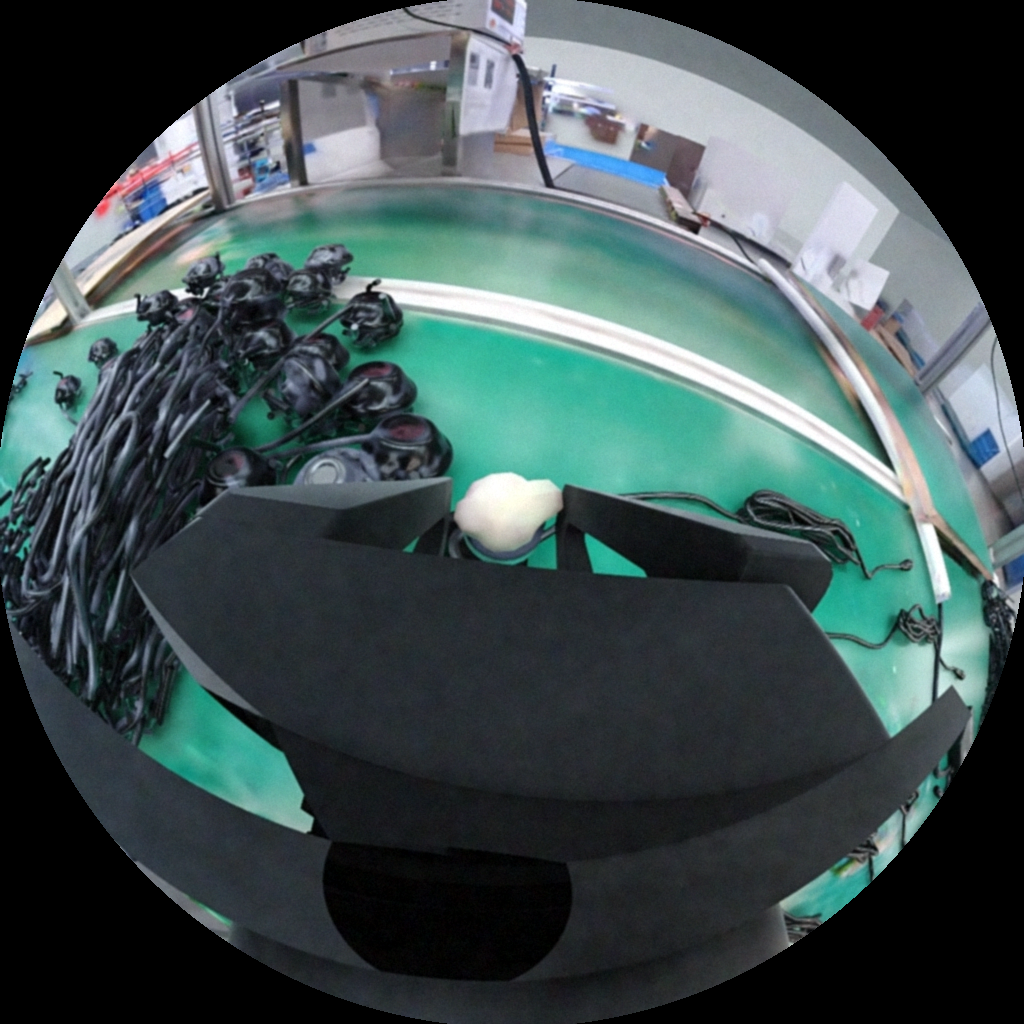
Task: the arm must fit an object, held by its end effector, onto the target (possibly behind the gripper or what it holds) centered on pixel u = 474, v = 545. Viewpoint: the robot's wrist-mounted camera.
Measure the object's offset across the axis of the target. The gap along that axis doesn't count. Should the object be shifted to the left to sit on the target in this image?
Yes
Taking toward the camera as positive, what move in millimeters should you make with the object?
2.7 mm
